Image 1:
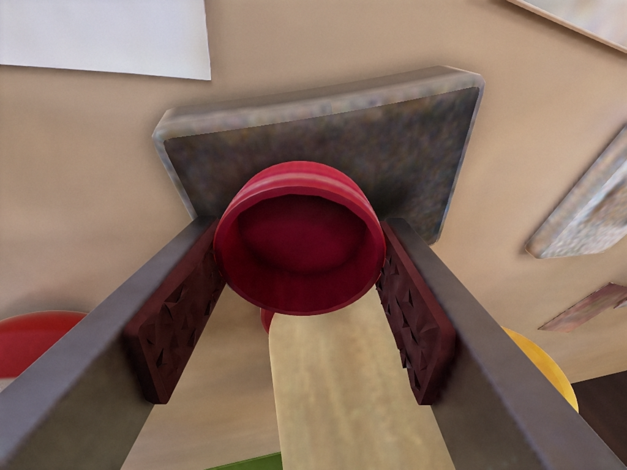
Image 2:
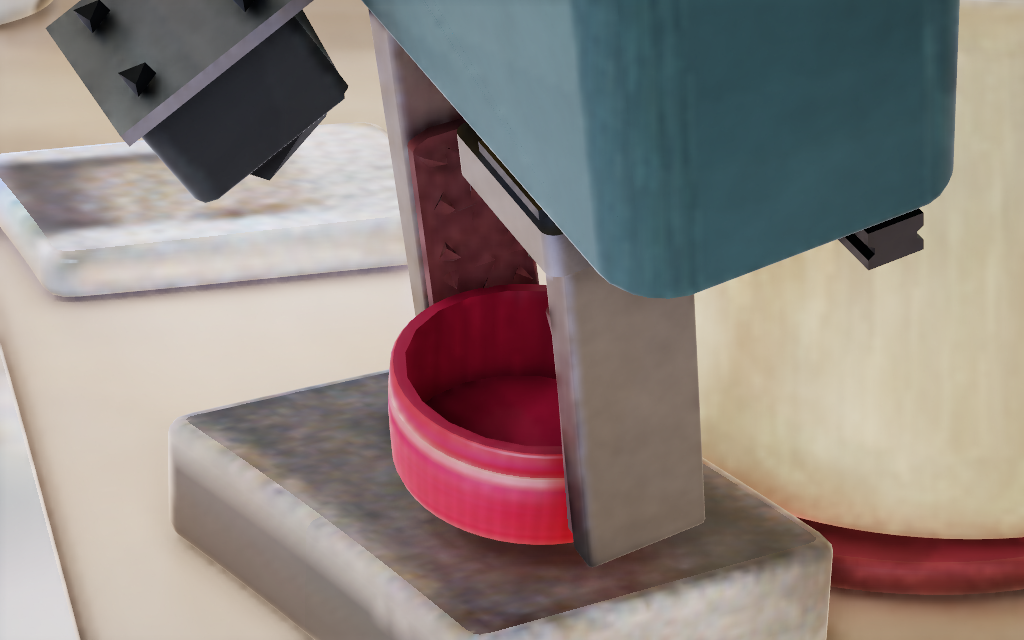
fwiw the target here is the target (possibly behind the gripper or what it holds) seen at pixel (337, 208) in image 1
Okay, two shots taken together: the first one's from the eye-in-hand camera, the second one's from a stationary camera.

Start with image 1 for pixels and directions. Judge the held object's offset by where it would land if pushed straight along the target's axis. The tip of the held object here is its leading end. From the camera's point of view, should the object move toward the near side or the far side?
Toward the far side.

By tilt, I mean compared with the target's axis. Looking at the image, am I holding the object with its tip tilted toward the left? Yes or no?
No

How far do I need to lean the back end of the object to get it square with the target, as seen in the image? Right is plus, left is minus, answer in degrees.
11°

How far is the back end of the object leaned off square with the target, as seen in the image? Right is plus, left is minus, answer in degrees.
-11°

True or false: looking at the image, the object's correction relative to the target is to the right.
True

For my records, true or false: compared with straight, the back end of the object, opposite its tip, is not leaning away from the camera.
True
